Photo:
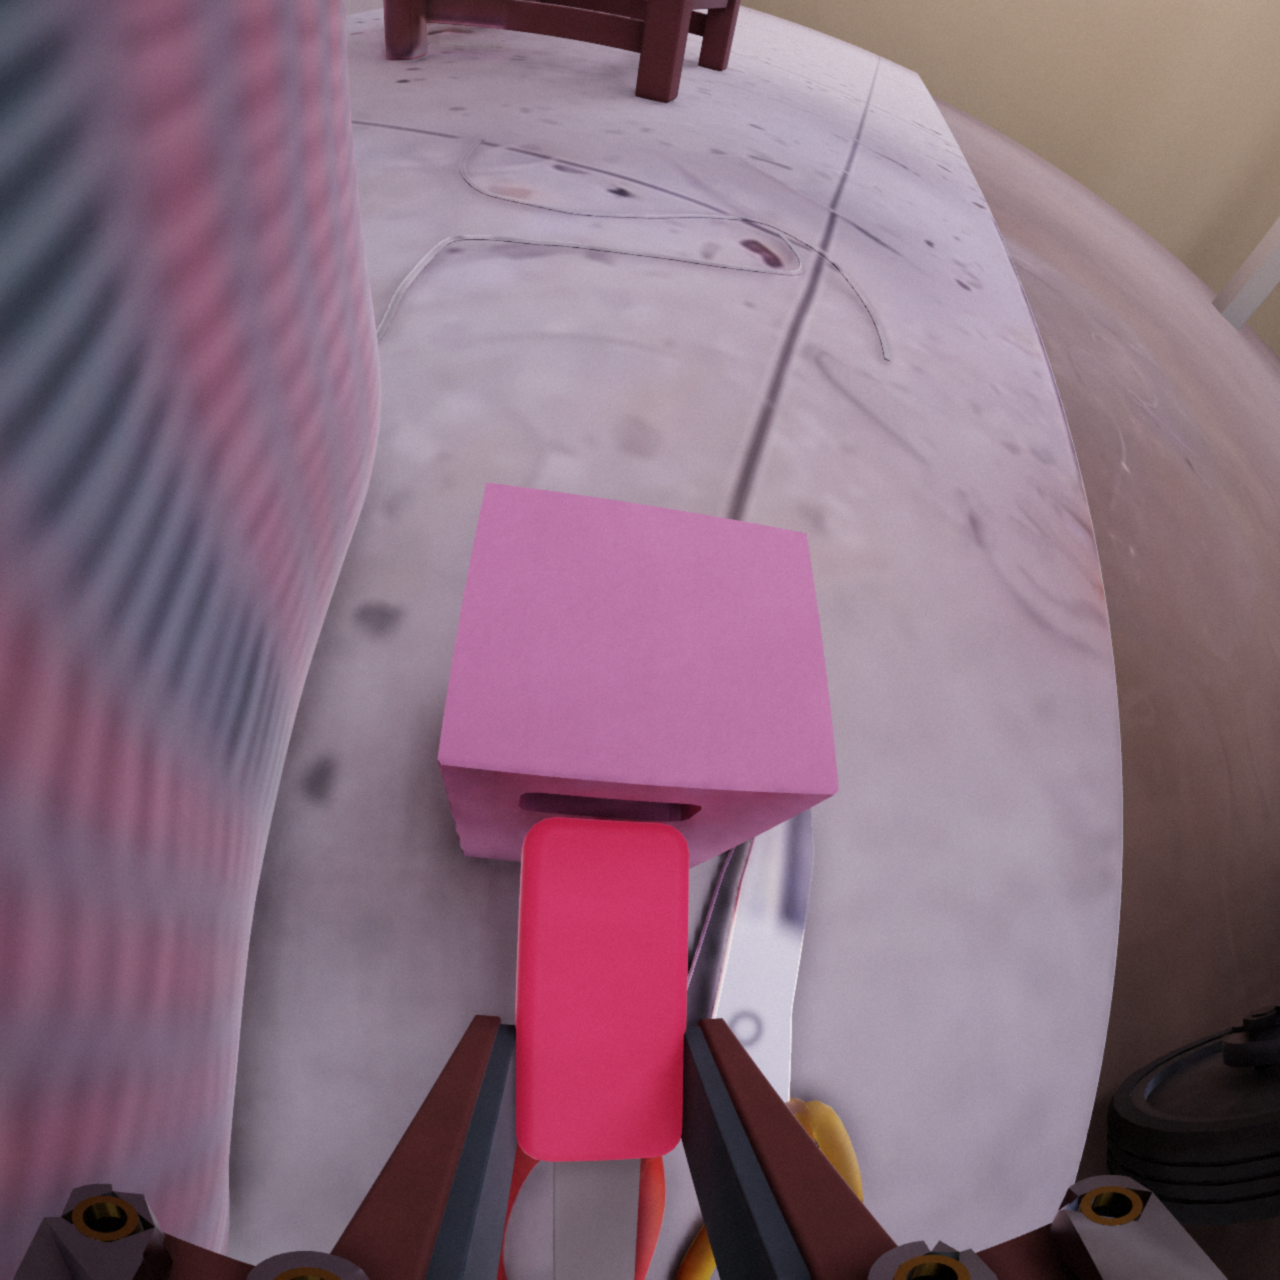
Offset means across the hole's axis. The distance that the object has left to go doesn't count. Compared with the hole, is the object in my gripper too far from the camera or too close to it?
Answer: It's too far from the camera.
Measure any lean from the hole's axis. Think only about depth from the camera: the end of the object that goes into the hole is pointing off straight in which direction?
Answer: Toward the camera
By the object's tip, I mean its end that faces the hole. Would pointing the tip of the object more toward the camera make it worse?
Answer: Yes
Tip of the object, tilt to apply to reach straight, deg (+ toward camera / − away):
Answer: -6°
